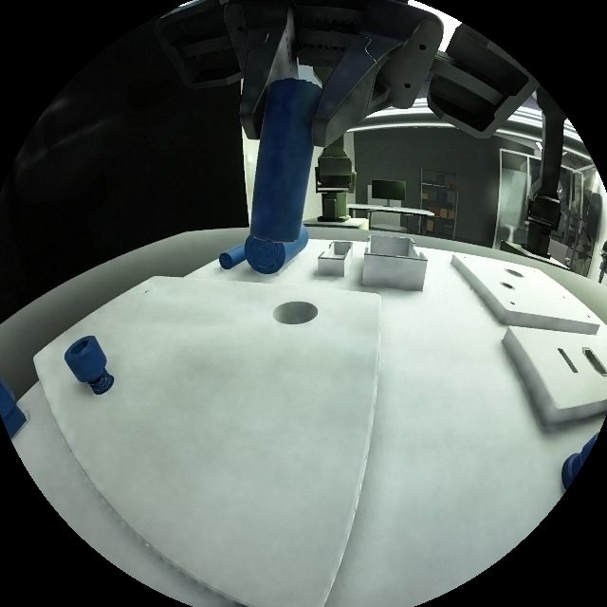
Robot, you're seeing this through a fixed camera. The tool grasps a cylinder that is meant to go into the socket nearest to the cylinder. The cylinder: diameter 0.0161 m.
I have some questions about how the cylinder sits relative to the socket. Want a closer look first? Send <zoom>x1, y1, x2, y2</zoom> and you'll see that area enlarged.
<zoom>80, 30, 450, 400</zoom>
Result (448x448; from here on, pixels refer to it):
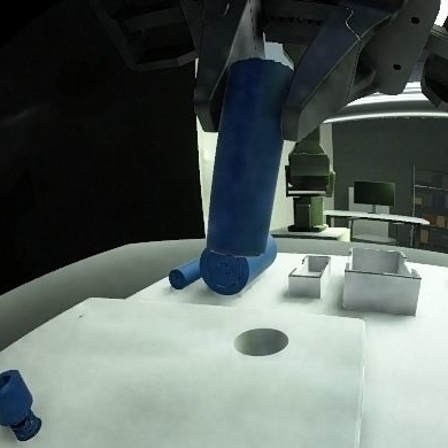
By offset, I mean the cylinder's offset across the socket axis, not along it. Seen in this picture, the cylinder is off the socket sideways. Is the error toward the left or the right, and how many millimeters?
Toward the left, 4.8 mm
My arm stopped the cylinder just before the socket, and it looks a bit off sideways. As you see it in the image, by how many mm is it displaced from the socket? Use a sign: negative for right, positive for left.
+4.8 mm
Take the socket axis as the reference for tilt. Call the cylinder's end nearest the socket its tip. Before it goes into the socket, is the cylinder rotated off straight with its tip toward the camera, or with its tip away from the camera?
It's rotated with its tip away from the camera.
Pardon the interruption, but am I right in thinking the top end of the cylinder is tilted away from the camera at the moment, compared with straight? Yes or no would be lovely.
No
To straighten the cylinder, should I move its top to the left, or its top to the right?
Top to the left
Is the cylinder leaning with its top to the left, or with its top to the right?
Top to the right
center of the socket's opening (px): (260, 340)
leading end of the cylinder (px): (236, 248)
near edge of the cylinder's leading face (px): (235, 257)
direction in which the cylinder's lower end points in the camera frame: [-0.15, 0.84, 0.53]
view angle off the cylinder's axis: 74°
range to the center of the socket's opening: 8.2 cm
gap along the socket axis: 28.4 mm
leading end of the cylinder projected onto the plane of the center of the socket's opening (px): (244, 340)
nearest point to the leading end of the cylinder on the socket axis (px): (254, 247)
